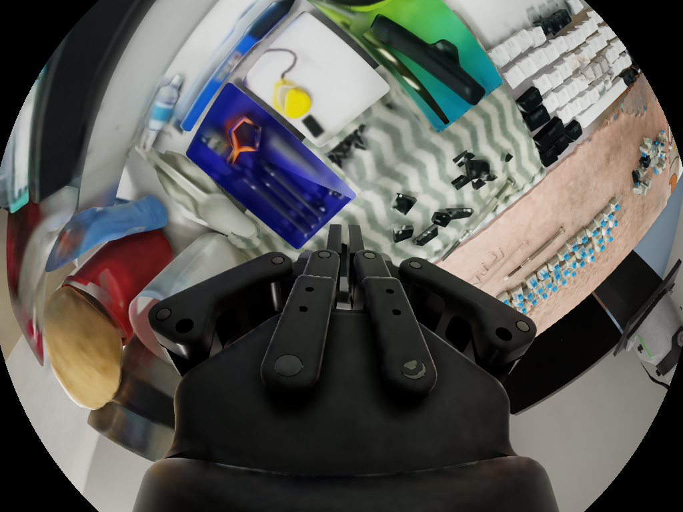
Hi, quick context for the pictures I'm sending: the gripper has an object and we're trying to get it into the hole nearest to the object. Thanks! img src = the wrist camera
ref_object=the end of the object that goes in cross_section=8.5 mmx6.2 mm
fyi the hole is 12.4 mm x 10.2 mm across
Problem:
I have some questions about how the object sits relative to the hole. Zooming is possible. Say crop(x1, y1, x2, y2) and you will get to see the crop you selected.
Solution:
crop(310, 230, 410, 330)
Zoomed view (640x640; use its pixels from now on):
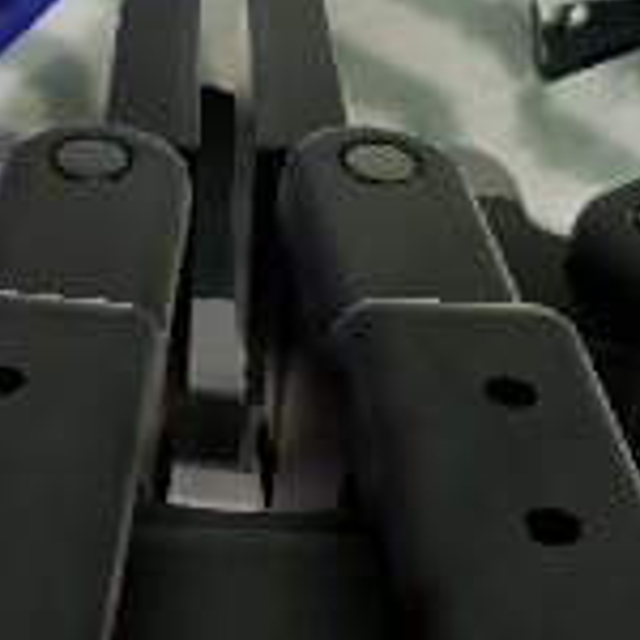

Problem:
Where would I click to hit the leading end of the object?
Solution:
(213, 289)

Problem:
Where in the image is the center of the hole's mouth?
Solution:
(192, 426)

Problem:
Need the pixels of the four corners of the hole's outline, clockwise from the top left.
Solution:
(137, 387), (250, 399), (249, 465), (130, 454)

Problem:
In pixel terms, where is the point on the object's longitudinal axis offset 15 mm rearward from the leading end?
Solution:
(229, 163)

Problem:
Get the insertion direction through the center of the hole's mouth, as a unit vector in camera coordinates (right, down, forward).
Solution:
[-0.10, 0.82, 0.57]

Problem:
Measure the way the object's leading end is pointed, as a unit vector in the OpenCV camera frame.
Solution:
[-0.09, 0.82, 0.56]

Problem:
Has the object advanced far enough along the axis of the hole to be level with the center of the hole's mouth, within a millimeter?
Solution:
no

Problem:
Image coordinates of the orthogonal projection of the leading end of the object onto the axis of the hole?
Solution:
(210, 288)

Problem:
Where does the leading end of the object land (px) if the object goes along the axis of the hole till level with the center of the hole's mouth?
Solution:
(195, 426)

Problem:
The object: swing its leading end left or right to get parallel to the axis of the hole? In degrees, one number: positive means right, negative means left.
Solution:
0

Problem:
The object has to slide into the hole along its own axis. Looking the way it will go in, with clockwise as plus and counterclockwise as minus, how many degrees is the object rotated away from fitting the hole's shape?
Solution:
+26°

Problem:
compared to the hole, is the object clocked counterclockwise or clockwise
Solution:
clockwise

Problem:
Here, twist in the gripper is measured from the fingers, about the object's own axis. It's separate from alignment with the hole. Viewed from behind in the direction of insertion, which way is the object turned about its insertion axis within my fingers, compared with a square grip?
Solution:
Clockwise

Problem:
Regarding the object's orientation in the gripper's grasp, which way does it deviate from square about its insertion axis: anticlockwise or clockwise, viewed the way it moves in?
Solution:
Clockwise

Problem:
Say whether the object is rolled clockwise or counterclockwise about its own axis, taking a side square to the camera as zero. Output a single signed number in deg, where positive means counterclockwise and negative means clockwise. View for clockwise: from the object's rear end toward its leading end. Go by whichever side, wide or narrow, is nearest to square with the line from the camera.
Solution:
-24

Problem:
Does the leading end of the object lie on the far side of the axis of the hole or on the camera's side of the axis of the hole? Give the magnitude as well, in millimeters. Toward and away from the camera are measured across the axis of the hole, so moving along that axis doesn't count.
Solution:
0.1 mm to the camera's side
